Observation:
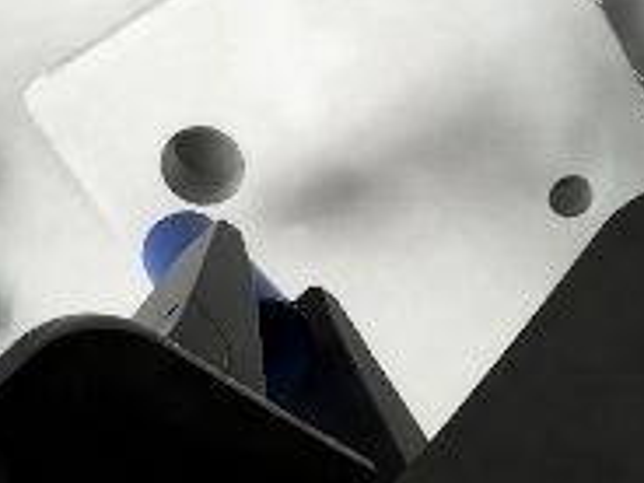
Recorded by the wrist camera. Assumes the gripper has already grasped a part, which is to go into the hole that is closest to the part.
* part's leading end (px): (184,252)
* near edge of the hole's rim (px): (216,129)
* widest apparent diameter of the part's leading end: 88 px
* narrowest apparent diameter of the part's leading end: 81 px
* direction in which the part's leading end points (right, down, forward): [-0.29, -0.09, 0.95]
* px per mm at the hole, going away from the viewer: 4.6
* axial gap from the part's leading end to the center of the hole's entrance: 18.3 mm
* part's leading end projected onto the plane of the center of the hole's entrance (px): (198,209)
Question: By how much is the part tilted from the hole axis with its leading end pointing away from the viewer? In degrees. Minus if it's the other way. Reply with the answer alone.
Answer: +17.2
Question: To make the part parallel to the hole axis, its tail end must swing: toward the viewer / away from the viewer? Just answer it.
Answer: away
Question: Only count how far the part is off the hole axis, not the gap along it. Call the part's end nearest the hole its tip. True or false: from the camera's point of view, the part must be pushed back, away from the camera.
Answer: False
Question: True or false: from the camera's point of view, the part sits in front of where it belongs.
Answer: False
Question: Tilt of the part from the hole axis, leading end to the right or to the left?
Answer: left
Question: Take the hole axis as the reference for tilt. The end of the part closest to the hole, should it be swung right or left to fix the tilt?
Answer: It should be swung right.
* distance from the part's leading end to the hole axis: 9.4 mm
